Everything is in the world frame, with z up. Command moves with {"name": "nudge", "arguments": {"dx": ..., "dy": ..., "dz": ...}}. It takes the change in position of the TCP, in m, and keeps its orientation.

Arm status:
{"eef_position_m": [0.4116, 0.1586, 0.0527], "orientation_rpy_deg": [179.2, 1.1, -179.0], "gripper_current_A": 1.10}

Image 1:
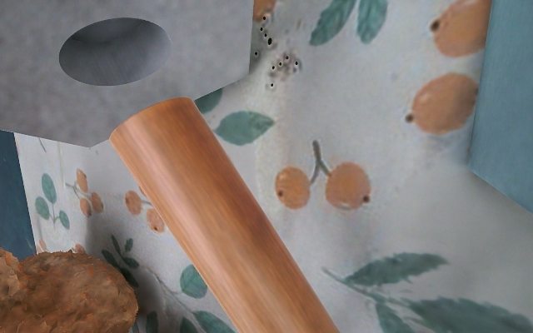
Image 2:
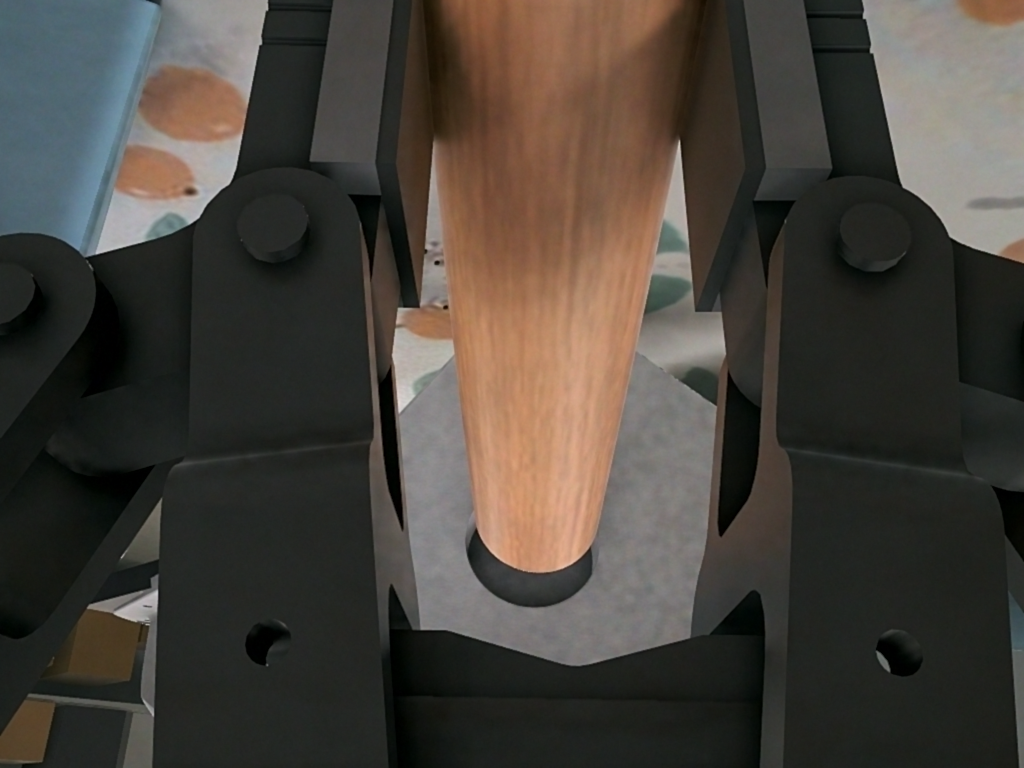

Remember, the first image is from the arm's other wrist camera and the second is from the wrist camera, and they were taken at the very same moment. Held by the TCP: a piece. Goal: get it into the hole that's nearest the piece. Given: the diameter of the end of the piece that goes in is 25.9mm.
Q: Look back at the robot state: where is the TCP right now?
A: [0.4116, 0.1586, 0.0527]
